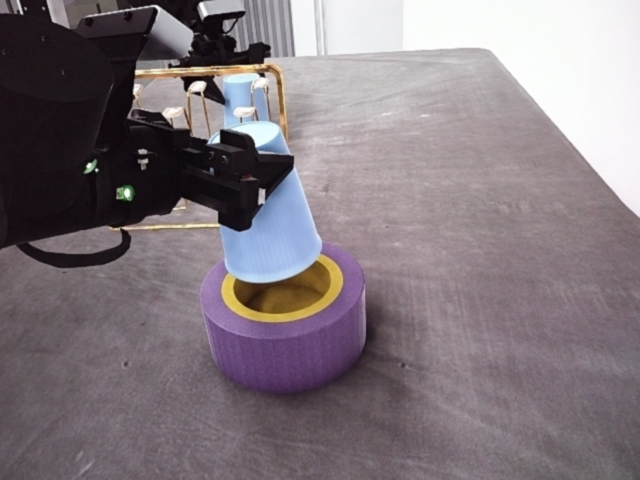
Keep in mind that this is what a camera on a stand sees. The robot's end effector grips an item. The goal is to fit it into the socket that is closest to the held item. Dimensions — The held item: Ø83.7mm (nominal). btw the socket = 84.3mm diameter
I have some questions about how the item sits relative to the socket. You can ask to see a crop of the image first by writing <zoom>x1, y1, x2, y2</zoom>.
<zoom>200, 190, 390, 380</zoom>
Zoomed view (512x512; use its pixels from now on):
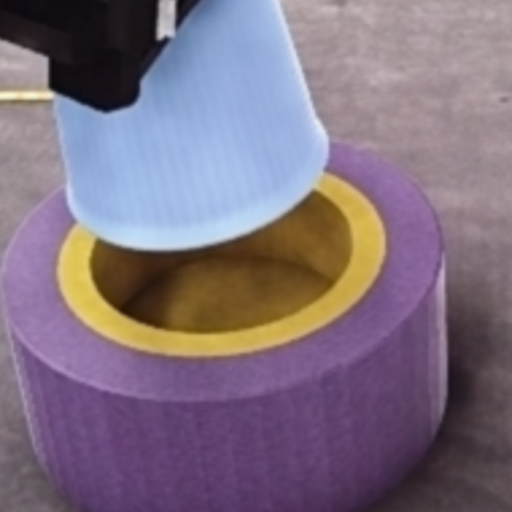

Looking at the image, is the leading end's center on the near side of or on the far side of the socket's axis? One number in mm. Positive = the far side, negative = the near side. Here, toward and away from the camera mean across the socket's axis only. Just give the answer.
+10

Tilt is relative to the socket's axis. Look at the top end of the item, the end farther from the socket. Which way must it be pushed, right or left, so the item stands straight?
Right
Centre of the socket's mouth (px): (221, 247)
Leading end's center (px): (198, 167)
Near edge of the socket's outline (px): (232, 331)
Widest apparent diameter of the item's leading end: 267 px
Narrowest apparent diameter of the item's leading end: 148 px
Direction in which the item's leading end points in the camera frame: [0.16, 0.82, 0.55]
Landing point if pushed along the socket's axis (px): (206, 232)
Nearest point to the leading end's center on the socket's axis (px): (213, 182)
